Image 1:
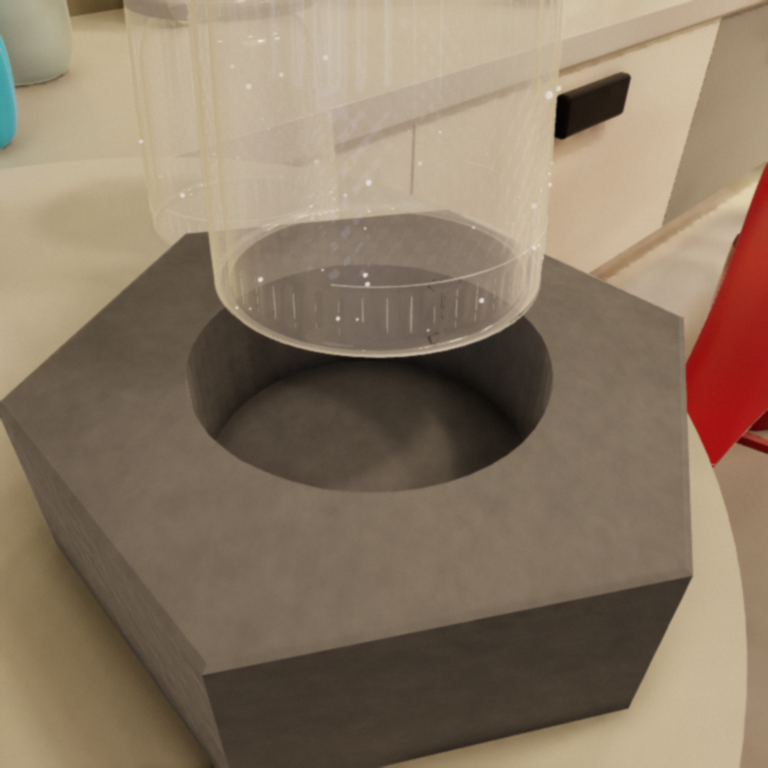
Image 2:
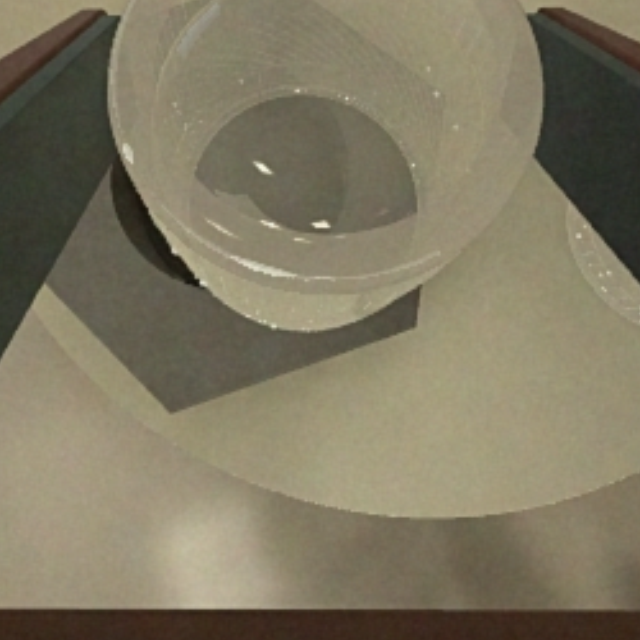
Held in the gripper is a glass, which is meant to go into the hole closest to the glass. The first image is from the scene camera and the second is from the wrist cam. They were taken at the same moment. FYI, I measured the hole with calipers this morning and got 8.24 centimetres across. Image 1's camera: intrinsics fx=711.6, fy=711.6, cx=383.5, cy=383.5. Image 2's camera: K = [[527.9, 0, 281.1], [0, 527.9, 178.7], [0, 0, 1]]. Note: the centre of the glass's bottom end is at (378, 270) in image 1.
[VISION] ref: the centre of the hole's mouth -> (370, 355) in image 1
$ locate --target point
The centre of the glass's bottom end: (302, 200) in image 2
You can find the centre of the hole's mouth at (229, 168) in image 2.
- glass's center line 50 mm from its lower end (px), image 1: (377, 58)
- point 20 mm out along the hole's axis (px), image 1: (370, 279)
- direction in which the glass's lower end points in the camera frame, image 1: [0.00, 0.81, 0.59]
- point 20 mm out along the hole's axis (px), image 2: (219, 148)
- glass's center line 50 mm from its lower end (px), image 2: (310, 151)
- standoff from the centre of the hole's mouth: 5.5 mm
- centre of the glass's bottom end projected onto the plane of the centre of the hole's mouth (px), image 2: (303, 204)
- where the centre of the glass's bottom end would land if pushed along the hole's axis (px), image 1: (378, 288)
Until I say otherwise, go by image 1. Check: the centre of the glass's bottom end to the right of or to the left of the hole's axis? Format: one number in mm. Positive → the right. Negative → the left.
1.8
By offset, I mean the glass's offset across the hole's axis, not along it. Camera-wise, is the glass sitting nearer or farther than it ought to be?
farther
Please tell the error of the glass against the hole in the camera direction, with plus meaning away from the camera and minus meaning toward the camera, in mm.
+28.5 mm
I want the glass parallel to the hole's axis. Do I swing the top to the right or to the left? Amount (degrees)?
right, 1 degree
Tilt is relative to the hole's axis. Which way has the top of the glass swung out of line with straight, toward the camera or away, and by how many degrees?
Away from the camera, 3°
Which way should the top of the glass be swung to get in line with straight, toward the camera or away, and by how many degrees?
Toward the camera, 3°
